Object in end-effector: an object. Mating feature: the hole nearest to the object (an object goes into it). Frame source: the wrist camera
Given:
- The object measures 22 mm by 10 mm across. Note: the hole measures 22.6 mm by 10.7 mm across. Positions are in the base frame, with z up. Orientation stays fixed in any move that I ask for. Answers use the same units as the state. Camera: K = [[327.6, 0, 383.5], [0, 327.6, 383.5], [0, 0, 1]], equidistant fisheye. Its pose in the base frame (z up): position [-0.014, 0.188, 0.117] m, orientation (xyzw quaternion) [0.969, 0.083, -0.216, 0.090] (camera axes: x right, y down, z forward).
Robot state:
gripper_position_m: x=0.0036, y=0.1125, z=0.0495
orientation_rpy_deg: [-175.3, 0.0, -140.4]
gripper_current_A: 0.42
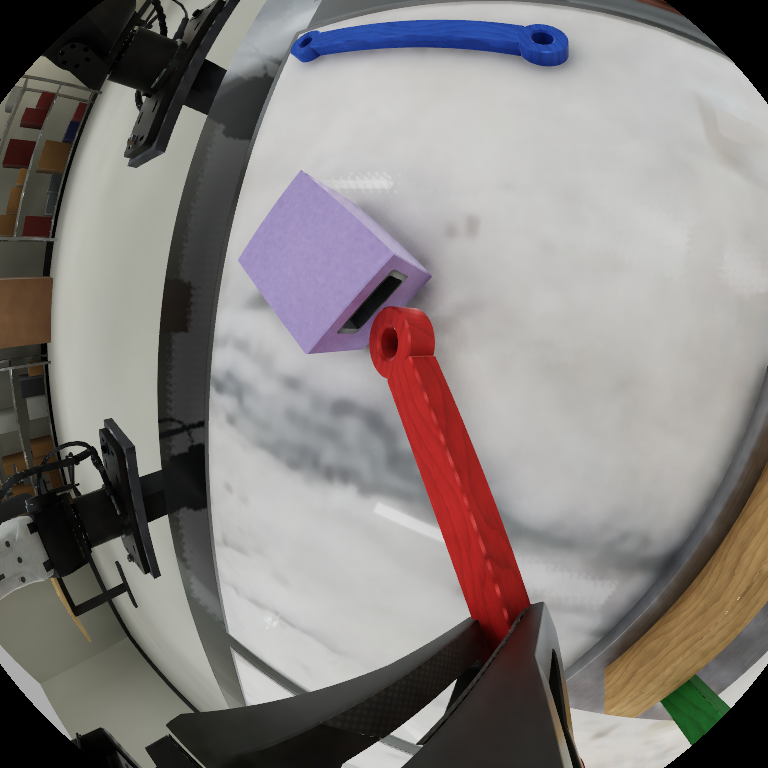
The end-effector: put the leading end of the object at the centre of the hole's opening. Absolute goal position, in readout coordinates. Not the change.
x=-0.0008, y=0.1155, z=0.0532
